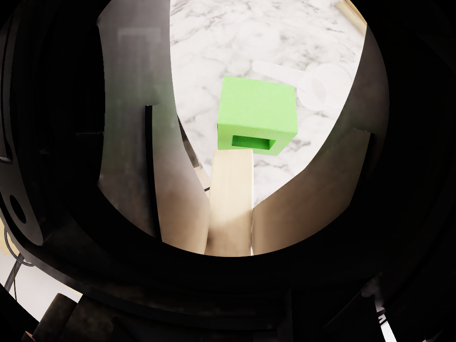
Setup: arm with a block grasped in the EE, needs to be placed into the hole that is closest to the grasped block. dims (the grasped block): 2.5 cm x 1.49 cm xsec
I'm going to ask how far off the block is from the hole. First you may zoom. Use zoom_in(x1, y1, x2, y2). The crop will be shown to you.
zoom_in(100, 80, 300, 280)
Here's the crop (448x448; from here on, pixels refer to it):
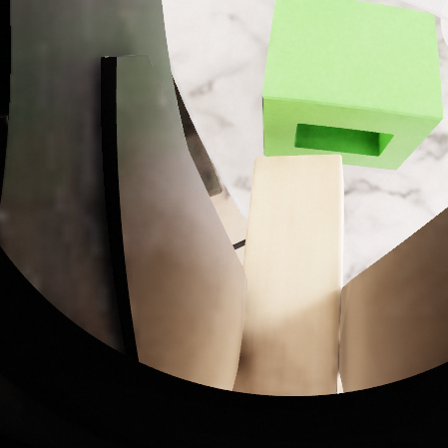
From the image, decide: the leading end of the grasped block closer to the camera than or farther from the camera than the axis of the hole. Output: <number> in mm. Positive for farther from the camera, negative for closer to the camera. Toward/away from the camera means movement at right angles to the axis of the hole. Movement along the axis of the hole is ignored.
-4
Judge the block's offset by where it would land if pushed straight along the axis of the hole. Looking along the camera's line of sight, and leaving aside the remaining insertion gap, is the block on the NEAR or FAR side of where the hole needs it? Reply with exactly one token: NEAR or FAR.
NEAR
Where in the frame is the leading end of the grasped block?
[300, 168]
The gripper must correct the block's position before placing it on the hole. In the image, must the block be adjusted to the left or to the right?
To the right
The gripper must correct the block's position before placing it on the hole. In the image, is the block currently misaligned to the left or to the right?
To the left
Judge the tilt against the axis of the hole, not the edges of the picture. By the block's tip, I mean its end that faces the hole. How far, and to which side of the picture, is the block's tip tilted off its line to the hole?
2.1° to the left
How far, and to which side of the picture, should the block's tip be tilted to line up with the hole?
2.1° to the right
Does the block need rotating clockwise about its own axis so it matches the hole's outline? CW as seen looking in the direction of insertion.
yes
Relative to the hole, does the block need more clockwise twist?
Yes.
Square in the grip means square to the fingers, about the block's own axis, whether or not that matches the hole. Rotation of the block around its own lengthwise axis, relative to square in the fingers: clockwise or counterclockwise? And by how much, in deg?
counterclockwise, 12.3 deg
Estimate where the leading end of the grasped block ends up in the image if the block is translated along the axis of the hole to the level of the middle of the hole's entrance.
[303, 132]
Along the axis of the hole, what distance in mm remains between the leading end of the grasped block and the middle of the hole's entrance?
12 mm
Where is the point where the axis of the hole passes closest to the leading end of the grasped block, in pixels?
[339, 175]
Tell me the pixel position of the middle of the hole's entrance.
[341, 140]
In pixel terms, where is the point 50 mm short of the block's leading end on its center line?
[290, 338]
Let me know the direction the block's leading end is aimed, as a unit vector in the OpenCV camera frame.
[0.06, -0.89, 0.45]
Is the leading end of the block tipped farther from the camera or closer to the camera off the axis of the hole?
farther
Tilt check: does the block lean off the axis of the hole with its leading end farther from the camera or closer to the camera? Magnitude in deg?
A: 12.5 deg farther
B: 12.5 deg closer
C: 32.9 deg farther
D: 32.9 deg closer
A
